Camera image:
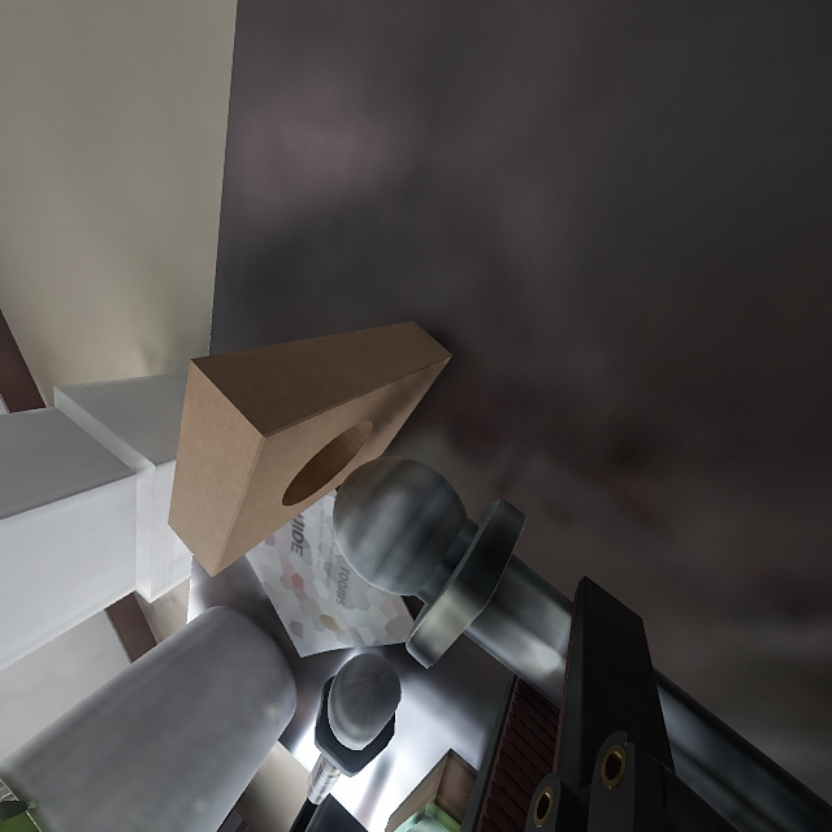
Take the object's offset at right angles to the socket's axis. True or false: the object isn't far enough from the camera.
False
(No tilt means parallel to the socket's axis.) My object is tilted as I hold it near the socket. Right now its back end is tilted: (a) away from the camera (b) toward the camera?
b
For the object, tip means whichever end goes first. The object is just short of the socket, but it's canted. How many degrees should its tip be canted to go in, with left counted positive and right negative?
-6°
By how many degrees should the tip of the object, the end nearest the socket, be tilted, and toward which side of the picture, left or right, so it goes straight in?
6° to the right
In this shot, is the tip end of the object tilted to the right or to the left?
It's tilted to the left.
